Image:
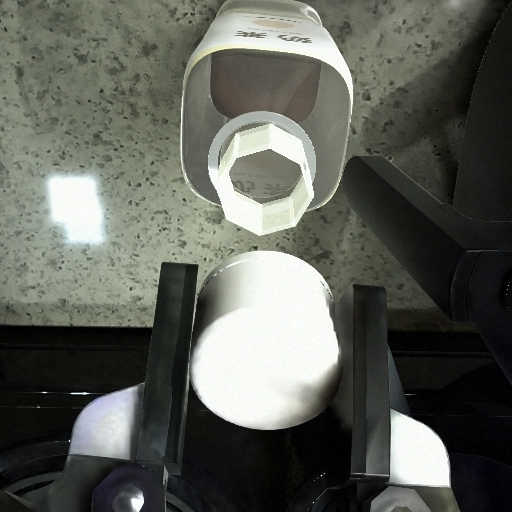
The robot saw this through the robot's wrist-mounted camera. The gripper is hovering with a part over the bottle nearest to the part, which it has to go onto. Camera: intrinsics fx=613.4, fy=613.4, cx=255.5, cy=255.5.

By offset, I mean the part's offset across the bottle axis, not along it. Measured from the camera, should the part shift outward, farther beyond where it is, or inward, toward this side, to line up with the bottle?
Inward
